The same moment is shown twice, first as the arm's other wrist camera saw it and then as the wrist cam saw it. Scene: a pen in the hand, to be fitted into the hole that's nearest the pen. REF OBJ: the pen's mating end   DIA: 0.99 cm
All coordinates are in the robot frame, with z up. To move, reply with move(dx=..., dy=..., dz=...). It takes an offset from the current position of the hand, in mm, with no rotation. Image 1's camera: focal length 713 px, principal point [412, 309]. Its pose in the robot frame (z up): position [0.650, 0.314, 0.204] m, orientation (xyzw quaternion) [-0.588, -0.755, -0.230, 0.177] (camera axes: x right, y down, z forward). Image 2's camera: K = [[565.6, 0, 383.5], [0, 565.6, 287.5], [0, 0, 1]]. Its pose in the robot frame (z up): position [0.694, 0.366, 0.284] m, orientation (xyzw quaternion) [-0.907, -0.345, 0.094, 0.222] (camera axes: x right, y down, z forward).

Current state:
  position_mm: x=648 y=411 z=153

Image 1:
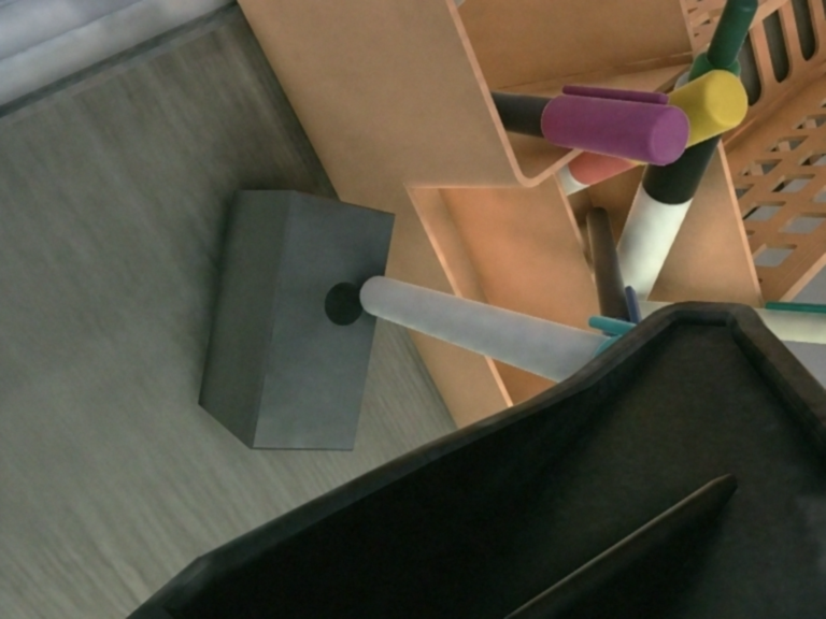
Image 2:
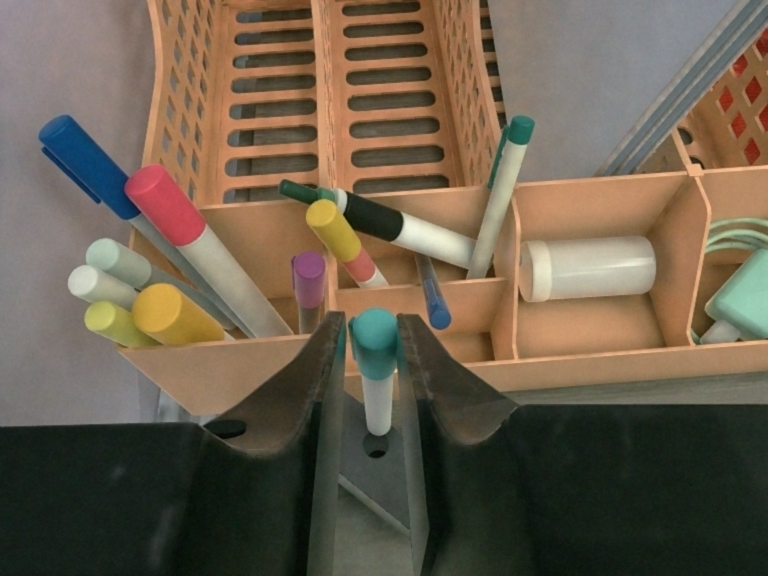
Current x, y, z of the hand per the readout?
x=648 y=411 z=153

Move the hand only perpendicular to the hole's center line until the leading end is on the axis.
move(dx=4, dy=-7, dz=0)

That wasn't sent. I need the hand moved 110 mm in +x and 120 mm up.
move(dx=110, dy=0, dz=120)
